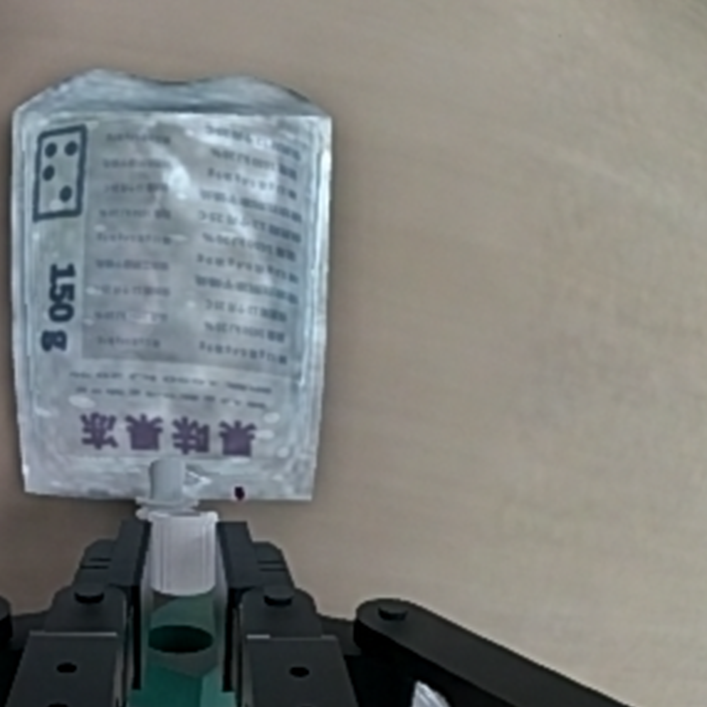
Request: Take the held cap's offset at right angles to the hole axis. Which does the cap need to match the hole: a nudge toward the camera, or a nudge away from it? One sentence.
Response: It needs a nudge away from the camera.
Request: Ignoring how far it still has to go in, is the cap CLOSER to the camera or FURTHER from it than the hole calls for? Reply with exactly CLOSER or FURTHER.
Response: CLOSER
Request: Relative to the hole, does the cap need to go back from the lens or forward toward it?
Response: Back from the lens, 3.5 mm.
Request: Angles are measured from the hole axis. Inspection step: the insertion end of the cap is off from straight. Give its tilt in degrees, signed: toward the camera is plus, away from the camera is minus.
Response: 9.6°
